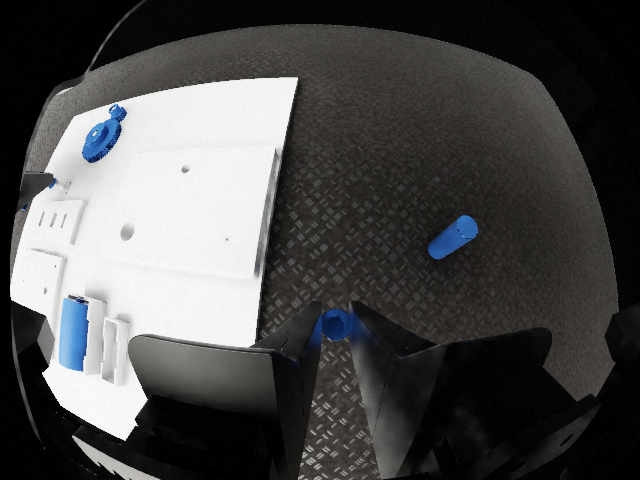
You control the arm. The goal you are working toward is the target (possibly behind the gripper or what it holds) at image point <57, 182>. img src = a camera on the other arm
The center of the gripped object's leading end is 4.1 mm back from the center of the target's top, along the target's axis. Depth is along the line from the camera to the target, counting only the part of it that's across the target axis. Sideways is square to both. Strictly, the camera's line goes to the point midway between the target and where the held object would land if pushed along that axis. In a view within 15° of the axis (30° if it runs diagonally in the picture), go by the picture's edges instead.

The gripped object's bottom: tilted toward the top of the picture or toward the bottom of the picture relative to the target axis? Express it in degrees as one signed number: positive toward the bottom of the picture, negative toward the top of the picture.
8
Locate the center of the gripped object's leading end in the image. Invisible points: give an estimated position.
[53, 184]
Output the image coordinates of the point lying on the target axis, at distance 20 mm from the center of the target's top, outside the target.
[46, 174]
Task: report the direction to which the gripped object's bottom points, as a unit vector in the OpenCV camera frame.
[0.10, 0.49, 0.87]
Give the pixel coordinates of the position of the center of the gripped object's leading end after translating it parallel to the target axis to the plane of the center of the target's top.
[55, 185]
